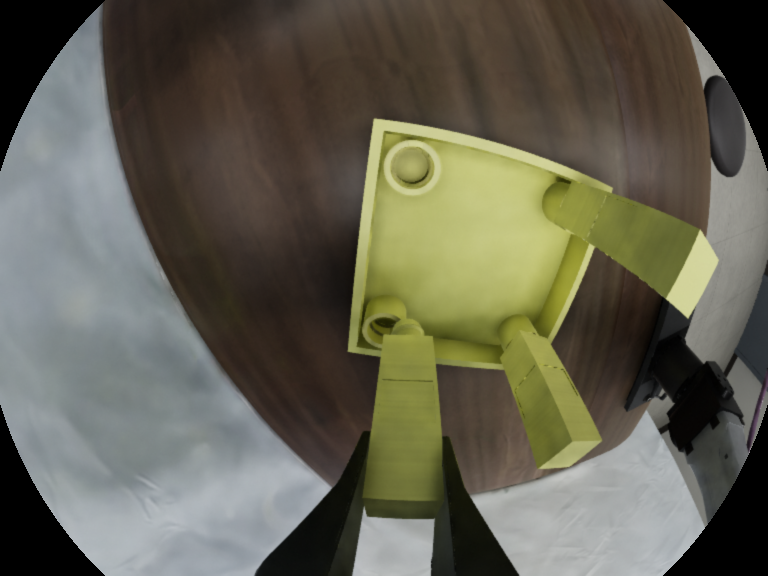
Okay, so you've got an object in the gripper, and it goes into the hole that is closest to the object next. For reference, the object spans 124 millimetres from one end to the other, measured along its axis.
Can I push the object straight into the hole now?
Not yet. Move the object 16.3 mm left and 2.6 mm to the far side. Then slide it straight in.
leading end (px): (407, 330)
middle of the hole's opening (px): (384, 331)
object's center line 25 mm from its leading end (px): (406, 353)
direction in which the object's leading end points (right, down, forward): [0.08, -0.47, 0.88]
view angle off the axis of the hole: 37°
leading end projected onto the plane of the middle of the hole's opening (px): (407, 329)
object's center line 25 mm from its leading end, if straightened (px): (407, 353)
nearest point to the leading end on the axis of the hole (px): (384, 332)
